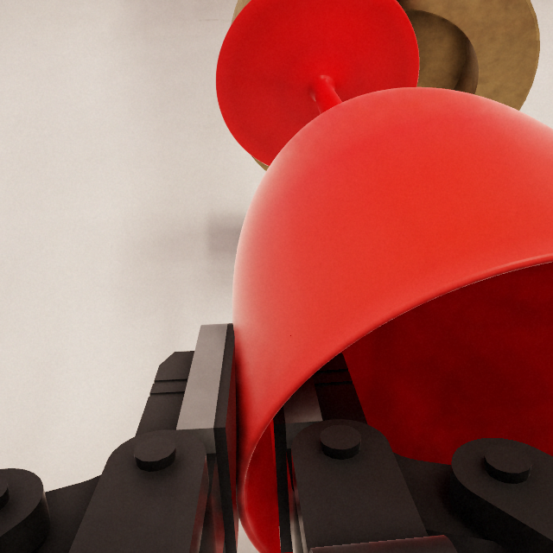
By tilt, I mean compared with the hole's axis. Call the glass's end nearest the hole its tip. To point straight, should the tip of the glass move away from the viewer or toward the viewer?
toward
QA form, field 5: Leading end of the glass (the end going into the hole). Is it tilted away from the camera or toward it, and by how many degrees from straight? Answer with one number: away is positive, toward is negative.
14.9°
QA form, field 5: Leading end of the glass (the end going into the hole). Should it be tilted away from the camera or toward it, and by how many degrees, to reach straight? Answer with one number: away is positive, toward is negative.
-14.9°
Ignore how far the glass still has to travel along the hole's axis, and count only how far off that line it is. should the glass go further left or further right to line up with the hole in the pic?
further right
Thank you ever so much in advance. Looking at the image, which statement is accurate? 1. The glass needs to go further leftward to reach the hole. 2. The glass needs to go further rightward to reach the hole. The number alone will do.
2
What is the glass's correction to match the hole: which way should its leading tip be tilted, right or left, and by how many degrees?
Right, 7.4 degrees
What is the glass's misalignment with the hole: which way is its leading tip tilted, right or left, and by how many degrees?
Left, 7.4 degrees
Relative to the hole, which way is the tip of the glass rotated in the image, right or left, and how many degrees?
Left, 7.4 degrees
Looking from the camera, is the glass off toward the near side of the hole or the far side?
Near side
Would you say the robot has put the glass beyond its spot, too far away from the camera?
No
